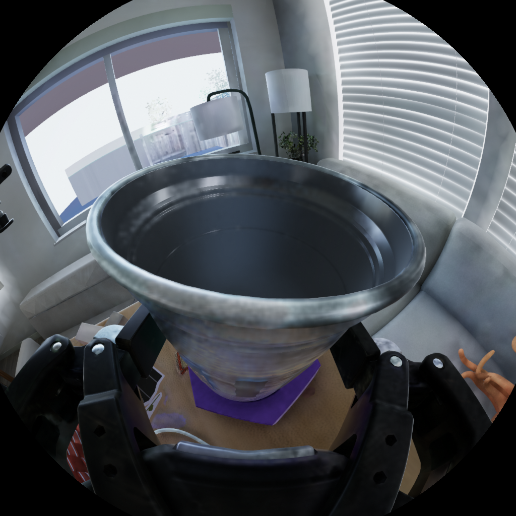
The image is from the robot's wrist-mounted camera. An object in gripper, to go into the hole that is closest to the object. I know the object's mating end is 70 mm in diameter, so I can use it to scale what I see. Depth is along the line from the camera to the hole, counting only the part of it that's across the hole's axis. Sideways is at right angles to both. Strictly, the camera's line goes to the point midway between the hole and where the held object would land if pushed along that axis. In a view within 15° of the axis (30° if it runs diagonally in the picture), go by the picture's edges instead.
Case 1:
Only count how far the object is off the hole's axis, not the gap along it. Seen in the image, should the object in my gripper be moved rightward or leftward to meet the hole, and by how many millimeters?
Rightward, 2 mm
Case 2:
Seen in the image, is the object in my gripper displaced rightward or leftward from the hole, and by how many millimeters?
Leftward, 2 mm
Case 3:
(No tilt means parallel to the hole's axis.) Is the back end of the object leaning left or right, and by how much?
Right, 14°
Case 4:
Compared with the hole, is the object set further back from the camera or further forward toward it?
Further forward
